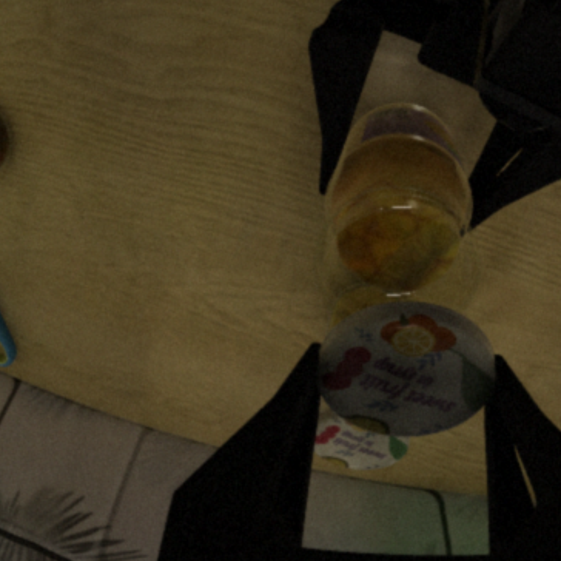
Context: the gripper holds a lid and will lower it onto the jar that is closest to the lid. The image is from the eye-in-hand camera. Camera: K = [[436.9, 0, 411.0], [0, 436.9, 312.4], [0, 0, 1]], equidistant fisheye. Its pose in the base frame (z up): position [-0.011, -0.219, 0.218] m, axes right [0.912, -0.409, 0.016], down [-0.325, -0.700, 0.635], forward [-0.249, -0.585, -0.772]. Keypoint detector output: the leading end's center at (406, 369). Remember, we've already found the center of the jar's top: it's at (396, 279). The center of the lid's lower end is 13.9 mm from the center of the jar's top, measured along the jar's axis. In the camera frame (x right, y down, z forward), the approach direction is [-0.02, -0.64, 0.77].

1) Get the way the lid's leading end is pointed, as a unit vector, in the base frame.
[0.01, 0.01, -1.00]
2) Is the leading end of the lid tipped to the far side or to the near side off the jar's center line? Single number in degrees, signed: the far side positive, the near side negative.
-0.6
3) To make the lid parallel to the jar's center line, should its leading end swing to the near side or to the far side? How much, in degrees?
0.6 degrees to the far side
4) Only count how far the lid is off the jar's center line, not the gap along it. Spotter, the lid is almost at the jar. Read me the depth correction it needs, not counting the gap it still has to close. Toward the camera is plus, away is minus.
+26.9 mm
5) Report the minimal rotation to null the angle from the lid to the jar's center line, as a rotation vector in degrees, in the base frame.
[0, 0, 0]
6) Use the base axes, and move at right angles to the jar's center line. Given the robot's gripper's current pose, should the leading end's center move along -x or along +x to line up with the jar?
+x
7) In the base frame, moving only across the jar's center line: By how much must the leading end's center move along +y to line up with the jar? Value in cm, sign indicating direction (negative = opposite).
2.57
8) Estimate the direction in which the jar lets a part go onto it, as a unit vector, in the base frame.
[0.00, 0.00, -1.00]
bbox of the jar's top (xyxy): [313, 203, 480, 340]
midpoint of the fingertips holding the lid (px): (406, 360)
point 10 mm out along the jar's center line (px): (396, 298)
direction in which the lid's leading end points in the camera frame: [-0.01, -0.64, 0.77]
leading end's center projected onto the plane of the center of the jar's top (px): (405, 341)
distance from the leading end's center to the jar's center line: 2.71 cm
